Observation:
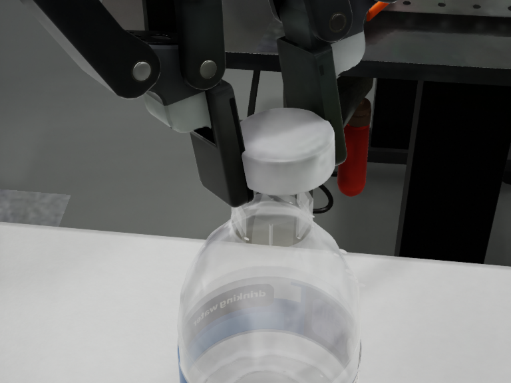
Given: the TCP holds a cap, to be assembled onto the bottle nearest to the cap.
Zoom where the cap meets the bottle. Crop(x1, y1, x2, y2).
crop(220, 110, 400, 290)
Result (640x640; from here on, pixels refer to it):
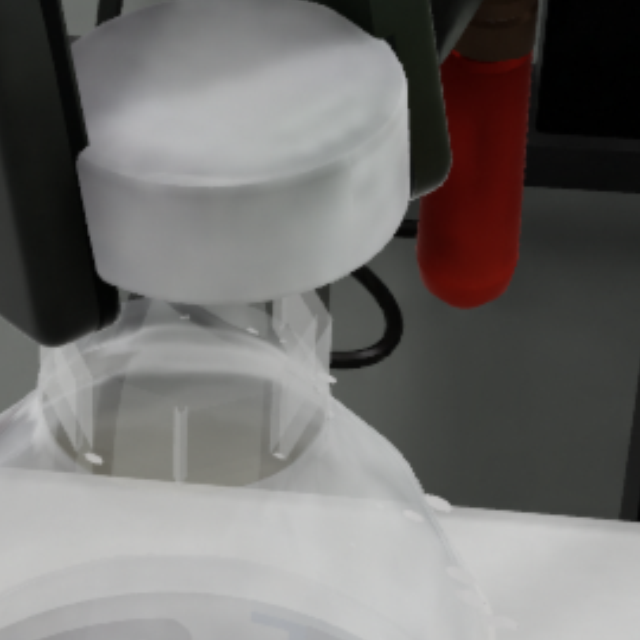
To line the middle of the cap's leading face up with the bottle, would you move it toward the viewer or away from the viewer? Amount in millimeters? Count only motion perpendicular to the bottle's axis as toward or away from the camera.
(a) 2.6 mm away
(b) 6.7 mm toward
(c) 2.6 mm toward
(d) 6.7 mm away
c
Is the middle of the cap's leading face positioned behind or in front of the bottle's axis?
behind
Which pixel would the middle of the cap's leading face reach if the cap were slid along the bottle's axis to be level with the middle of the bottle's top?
(226, 295)
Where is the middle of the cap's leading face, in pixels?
(229, 205)
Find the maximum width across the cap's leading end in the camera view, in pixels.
360
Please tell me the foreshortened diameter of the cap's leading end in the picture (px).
202
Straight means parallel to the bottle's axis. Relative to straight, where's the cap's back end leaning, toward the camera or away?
It's leaning away from the camera.
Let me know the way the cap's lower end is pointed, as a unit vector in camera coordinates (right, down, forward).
[0.07, 0.81, 0.58]
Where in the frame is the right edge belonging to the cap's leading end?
(410, 198)
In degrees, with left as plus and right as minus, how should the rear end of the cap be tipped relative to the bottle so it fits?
-4°
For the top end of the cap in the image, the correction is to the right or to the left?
right
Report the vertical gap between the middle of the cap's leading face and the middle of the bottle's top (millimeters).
9.9
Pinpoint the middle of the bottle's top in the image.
(183, 314)
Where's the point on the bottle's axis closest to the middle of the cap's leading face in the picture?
(185, 224)
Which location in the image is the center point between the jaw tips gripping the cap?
(190, 225)
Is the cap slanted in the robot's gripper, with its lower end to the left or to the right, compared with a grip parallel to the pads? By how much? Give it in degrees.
1° left
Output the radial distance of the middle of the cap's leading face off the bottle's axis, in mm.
4.4
